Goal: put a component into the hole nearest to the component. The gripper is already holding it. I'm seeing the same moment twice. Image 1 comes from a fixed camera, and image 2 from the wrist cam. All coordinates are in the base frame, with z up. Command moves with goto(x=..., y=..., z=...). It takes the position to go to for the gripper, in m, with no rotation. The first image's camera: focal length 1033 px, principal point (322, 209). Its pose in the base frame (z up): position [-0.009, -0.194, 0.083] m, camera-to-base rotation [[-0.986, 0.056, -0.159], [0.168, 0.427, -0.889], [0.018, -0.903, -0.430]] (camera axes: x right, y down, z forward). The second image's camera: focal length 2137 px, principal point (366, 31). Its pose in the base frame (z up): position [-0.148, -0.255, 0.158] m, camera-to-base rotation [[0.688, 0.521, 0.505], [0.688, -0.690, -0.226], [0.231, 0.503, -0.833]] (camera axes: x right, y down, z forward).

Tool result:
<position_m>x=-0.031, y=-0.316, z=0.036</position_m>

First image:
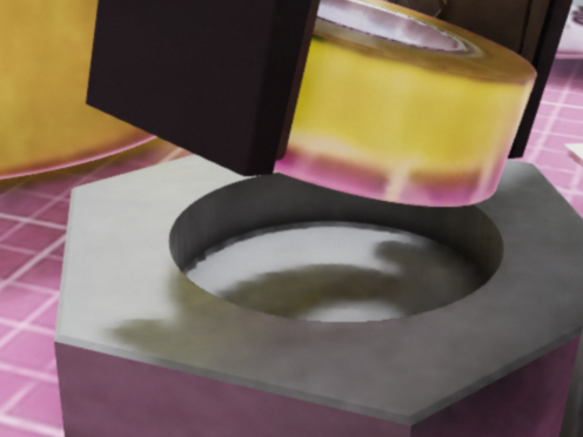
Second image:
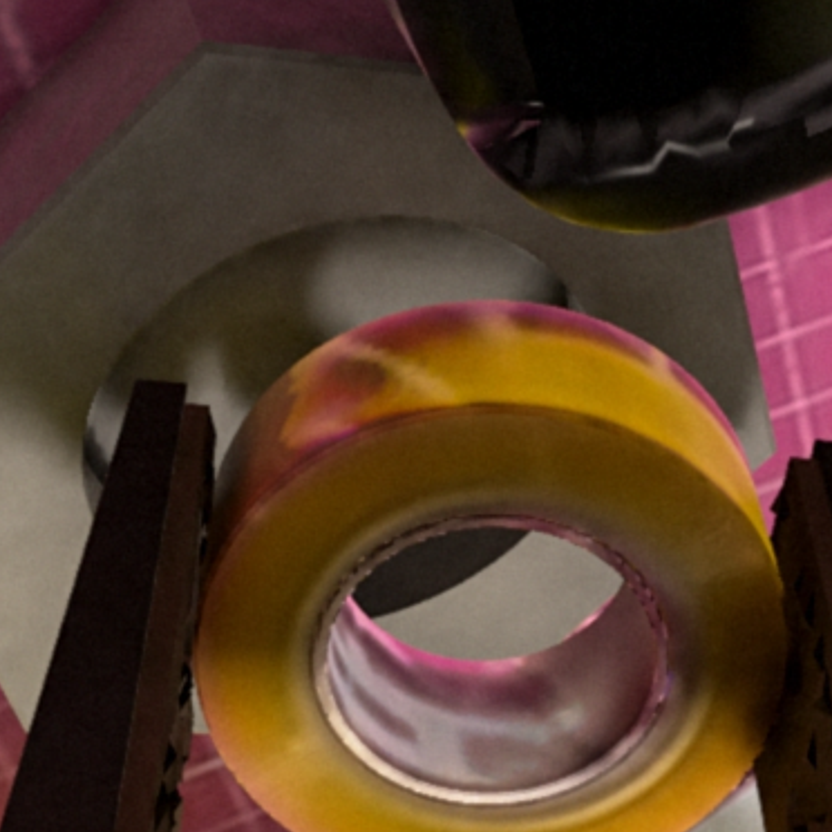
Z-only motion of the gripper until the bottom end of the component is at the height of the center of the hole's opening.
goto(x=-0.031, y=-0.316, z=0.018)

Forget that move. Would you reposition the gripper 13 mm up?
goto(x=-0.031, y=-0.316, z=0.049)
